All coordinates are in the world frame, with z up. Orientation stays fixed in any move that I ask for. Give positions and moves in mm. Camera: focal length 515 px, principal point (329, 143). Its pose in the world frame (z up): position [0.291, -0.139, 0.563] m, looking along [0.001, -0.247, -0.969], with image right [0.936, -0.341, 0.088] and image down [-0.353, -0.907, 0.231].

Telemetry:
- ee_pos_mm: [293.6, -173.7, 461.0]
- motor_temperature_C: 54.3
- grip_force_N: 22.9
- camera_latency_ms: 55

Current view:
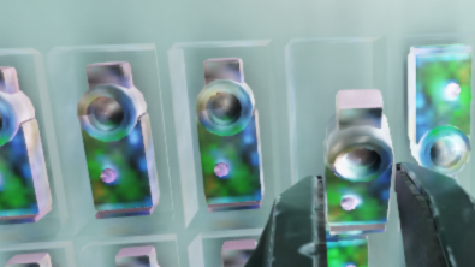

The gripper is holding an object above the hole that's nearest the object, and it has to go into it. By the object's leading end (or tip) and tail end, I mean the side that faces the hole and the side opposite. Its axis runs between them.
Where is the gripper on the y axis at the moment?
-173.7
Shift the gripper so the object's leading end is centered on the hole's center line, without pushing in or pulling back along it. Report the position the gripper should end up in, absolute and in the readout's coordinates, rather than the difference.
[291.9, -171.0, 461.0]
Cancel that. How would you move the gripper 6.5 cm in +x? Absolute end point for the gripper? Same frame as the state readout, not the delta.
[358.6, -173.7, 461.0]
